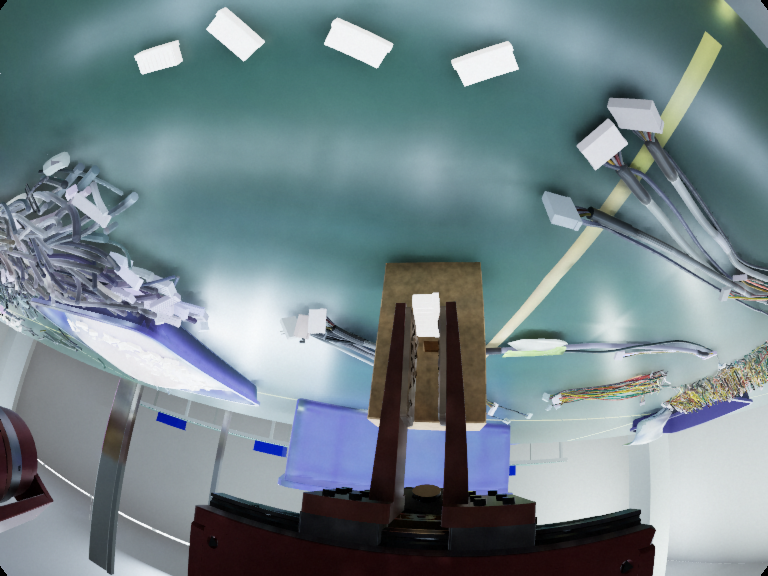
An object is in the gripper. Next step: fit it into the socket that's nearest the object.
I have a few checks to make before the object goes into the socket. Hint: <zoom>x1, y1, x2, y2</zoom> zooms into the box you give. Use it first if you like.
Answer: <zoom>380, 260, 510, 390</zoom>
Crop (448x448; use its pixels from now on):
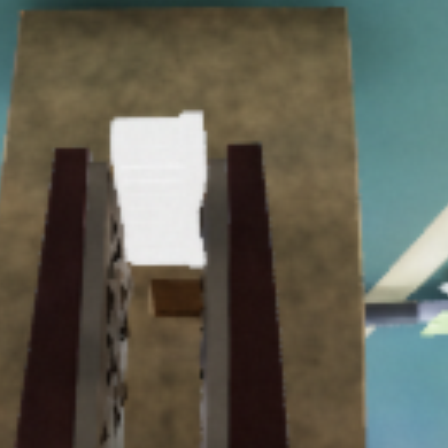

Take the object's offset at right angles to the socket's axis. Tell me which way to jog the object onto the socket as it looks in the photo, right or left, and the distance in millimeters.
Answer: Right, 1.6 millimeters

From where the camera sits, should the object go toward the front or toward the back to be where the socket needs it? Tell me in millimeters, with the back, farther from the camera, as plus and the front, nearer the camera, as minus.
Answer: +6.1 mm

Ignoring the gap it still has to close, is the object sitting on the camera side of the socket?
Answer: Yes

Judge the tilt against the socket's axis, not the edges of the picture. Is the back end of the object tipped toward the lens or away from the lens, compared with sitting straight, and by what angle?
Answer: Away from the lens, 12°

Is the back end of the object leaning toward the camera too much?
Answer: No

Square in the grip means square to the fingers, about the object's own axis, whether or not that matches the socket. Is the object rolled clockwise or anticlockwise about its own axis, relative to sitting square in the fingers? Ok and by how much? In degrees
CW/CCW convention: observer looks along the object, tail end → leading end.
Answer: anticlockwise, 1°

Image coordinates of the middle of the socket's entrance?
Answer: (184, 298)

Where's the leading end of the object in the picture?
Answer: (168, 250)

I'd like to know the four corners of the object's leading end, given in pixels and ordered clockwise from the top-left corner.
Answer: (127, 235), (208, 232), (209, 267), (126, 269)

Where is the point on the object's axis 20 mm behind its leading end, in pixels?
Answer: (157, 133)

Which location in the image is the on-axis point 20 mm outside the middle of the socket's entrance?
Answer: (179, 239)

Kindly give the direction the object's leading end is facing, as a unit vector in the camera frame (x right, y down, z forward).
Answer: [0.16, 0.70, 0.70]

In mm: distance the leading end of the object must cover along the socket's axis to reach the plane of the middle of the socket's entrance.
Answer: 30.2 mm

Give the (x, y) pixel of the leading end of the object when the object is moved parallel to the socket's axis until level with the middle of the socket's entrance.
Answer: (176, 339)

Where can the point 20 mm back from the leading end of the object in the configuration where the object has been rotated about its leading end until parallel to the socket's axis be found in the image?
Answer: (159, 168)
